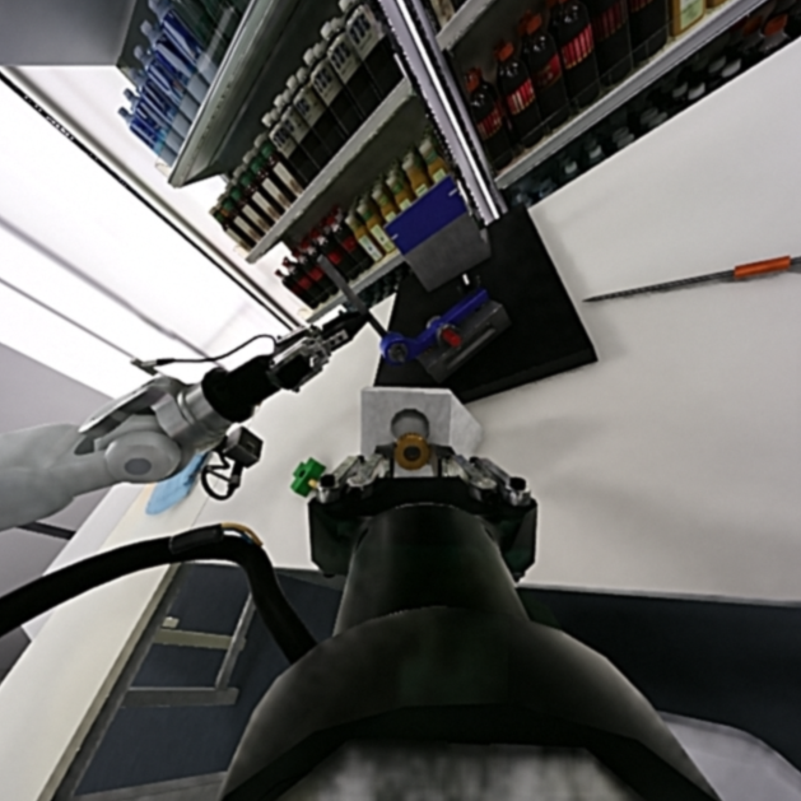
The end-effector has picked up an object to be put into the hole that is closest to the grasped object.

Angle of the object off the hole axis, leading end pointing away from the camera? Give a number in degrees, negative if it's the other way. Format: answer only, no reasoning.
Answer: 1

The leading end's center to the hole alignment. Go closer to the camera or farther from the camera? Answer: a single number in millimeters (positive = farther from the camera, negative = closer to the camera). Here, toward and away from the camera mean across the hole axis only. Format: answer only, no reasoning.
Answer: -15.3

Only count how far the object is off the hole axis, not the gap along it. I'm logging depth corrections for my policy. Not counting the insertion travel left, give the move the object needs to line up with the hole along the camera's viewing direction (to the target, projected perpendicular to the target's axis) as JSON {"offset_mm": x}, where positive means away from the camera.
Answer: {"offset_mm": -15.3}
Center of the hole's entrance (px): (409, 428)
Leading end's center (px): (411, 448)
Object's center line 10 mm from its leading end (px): (412, 452)
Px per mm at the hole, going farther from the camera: 1.2
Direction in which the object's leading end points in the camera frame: [0.02, -0.13, 0.99]

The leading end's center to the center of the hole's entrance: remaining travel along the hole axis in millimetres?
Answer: Hard to tell from this far: probably 0 to 16 mm. A closer look would settle it.
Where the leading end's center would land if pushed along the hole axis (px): (411, 446)
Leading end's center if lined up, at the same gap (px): (409, 430)
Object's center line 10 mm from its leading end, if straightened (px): (411, 453)
